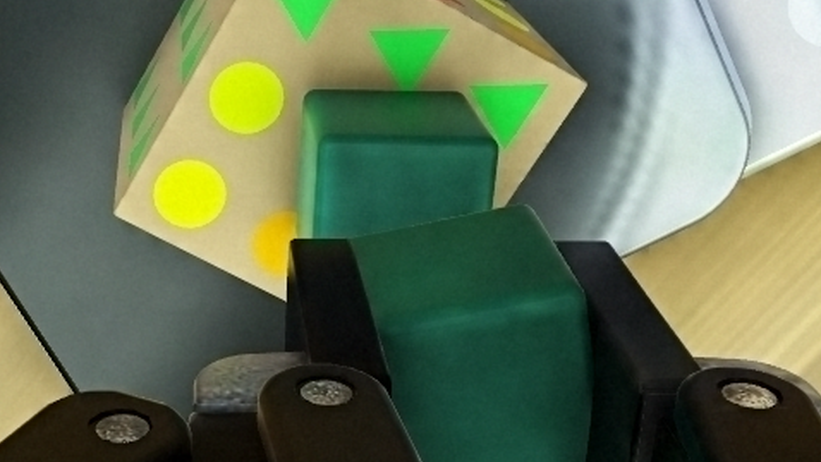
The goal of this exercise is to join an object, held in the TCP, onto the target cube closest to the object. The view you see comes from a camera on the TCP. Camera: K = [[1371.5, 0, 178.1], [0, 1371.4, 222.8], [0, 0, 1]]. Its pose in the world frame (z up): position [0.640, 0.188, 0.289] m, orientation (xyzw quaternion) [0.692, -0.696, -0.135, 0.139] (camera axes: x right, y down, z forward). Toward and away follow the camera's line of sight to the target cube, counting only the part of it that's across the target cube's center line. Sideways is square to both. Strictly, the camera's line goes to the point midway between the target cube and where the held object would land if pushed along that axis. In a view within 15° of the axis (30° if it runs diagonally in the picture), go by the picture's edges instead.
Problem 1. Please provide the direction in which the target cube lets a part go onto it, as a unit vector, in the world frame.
[0.00, 0.00, -1.00]

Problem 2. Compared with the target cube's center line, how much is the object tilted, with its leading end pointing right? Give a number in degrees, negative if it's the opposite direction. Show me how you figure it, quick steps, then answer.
Leading end at [441, 309]
20 mm back along its center line: [471, 389]
If it were straight, that would be at [474, 388]
The difference has a component of 2.6 px left
At about 9.07 px/mm, that's 2.6 / 9.07 = 0.3 mm
Its back end leans asin(0.3 / 20) = 1° that way, so its leading end points right
Answer: 1

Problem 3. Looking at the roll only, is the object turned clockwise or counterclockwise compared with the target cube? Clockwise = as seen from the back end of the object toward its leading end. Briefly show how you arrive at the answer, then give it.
Across its leading end, its midline runs from [340, 329] to [543, 289]
Matched to the target cube, that would run from [338, 307] to [543, 311]
So it's rolled about 14° counterclockwise
Answer: Counterclockwise

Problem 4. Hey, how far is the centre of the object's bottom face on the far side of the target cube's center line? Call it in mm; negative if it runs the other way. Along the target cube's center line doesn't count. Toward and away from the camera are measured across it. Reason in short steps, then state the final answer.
Leading end at [441, 309], target cube at [403, 225]
Gap along the axis ≈ 26.8 mm
Pushed straight on, it lands at [406, 227]
Its miss has a component of 3.3 px away from the camera
Scale that way ≈ 6.38 px/mm
Offset = 3.3 / 6.38 = 0.5 mm
Answer: 0.5

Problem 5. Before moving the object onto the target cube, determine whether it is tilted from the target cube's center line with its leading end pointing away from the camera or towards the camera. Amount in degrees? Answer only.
0°

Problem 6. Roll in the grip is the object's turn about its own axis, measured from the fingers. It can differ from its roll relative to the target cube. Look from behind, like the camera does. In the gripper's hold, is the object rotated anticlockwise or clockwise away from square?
It's rotated anticlockwise by 13 degrees.

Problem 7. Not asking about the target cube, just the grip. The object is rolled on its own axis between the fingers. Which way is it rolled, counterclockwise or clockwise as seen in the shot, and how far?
Counterclockwise, 13°

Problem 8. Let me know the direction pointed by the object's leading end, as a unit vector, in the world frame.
[0.01, -0.01, -1.00]

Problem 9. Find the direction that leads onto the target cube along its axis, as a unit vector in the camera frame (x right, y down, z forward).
[-0.01, -0.38, 0.92]

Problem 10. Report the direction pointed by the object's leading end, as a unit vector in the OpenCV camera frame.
[0.01, -0.39, 0.92]
